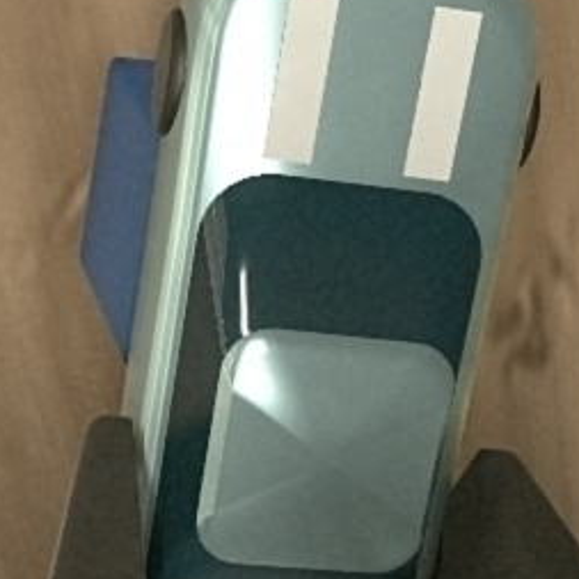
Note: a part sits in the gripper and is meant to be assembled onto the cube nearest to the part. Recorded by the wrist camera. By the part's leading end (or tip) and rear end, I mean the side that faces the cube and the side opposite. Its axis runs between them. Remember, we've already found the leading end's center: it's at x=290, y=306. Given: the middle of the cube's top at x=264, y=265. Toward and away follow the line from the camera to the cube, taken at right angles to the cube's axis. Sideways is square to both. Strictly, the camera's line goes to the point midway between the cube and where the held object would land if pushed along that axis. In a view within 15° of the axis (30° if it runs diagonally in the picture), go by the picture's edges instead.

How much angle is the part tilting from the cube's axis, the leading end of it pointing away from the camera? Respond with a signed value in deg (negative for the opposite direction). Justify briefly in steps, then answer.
If it were straight, the part would be seen about 34° from end-on
It's seen about 21° from end-on
Its rear end leans 34 - 21 = 13° nearer to the camera, so its leading end points further from the camera
Answer: 13
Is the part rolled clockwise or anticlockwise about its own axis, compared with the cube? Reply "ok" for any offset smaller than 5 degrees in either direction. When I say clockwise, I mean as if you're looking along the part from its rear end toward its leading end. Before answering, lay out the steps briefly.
Across its leading end, its midline runs from x=121, y=288 to x=452, y=323
Matched to the cube, that would run from x=121, y=291 to x=452, y=320
So it's rolled about 1° clockwise
Answer: ok
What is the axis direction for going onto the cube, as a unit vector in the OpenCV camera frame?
[-0.27, -0.46, 0.85]
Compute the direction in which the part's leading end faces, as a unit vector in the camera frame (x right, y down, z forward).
[-0.15, -0.28, 0.95]
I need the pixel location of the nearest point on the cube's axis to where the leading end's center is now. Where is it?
x=291, y=304
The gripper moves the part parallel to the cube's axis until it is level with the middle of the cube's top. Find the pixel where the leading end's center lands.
x=263, y=267
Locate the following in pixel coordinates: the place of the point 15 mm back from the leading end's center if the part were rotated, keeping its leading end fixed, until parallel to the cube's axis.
x=346, y=387
